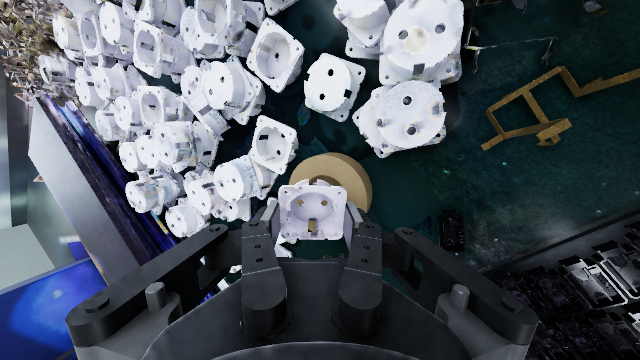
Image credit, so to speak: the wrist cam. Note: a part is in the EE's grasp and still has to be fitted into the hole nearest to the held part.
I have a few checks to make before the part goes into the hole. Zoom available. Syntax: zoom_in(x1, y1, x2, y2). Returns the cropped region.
zoom_in(260, 160, 380, 280)
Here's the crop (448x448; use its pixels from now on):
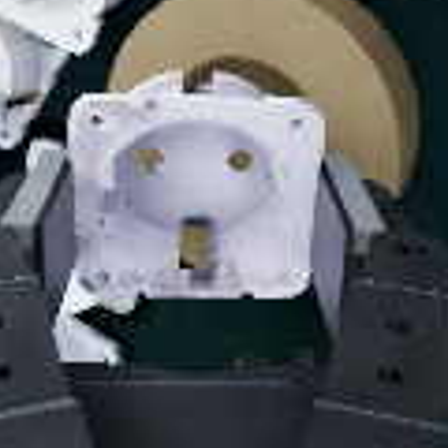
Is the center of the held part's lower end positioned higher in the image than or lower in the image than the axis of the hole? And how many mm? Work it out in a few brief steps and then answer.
Leading end at [195, 156], hole at [239, 141]
Gap along the axis ≈ 23.7 mm
Pushed straight in, it lands at [238, 125]
Its miss has a component of 15.9 px toward the top of the picture
Scale that way ≈ 3.94 px/mm
Offset = 15.9 / 3.94 = 4.0 mm
So: 4.0 mm higher
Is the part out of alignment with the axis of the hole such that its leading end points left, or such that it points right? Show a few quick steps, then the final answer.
Leading end at [195, 156]
10 mm back along its center line: [195, 181]
If it were straight, that would be at [173, 171]
The difference has a component of 19.1 px right
At about 4.46 px/mm, that's 19.1 / 4.46 = 4.3 mm
Its rear end leans asin(4.3 / 10) = 25° that way, so its leading end points left
So: left
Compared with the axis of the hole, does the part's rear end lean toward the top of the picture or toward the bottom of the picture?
down
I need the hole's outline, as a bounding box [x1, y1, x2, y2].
[162, 57, 324, 223]
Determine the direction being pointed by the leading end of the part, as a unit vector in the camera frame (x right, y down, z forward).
[-0.03, -0.41, 0.91]
